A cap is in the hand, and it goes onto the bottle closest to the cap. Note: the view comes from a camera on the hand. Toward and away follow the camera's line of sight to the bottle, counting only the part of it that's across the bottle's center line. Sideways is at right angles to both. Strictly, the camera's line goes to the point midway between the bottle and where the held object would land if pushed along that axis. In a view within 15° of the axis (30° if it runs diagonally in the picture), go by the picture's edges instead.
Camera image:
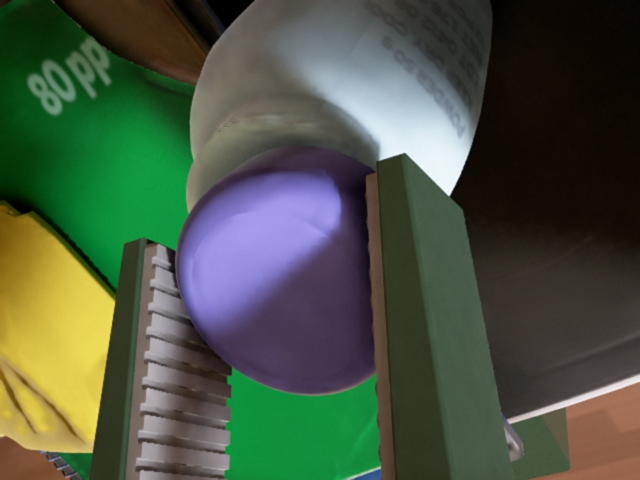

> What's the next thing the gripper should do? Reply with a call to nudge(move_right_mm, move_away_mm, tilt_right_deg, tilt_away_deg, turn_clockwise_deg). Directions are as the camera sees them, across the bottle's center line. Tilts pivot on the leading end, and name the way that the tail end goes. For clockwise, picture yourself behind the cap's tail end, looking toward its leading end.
nudge(-9.5, 0.3, 9, 3, 0)
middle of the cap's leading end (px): [314, 255]
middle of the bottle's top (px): [278, 213]
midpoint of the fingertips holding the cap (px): [287, 237]
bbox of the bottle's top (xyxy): [186, 120, 376, 294]
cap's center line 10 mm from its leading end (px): [293, 280]
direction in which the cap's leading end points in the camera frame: [0.34, -0.40, 0.85]
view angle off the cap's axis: 33.2°
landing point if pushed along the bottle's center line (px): [323, 235]
